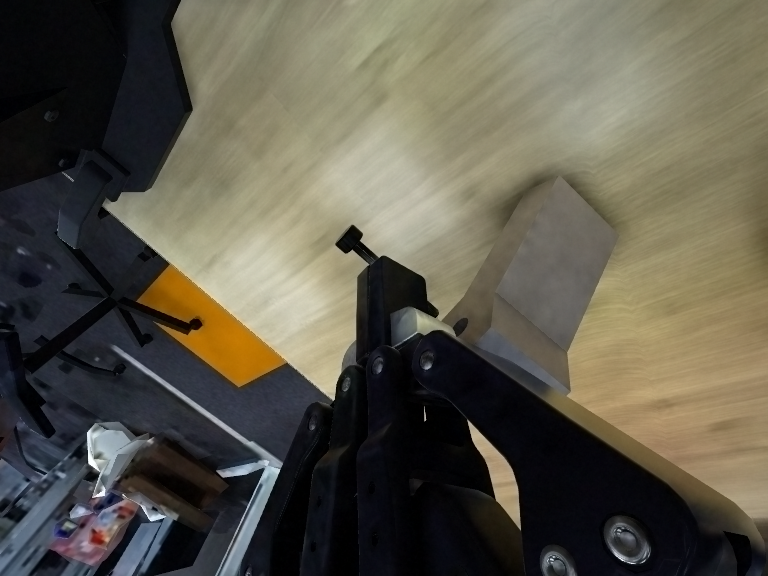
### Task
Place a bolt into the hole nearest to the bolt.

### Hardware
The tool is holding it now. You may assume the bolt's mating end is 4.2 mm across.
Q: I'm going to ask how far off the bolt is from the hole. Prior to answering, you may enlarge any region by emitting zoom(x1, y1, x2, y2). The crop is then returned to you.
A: zoom(410, 260, 510, 360)
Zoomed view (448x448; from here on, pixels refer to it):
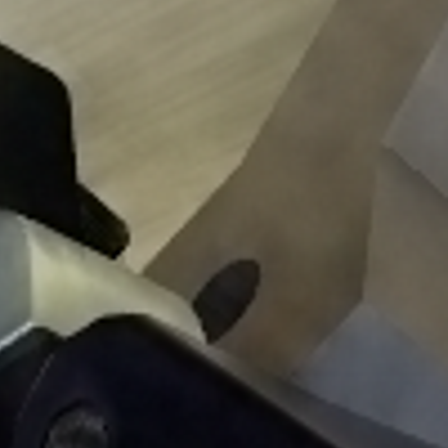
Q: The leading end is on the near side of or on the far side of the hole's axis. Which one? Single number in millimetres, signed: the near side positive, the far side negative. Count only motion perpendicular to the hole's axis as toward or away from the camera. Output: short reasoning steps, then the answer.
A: Leading end at (116, 247), hole at (220, 302)
Gap along the axis ≈ 8.4 mm
Pushed straight in, it lands at (188, 303)
Its miss has a component of 25.0 px to the far side
Scale that way ≈ 5.11 px/mm
Offset = 25.0 / 5.11 = 4.9 mm
Final answer: -4.9
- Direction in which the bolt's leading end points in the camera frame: [0.73, 0.63, 0.26]
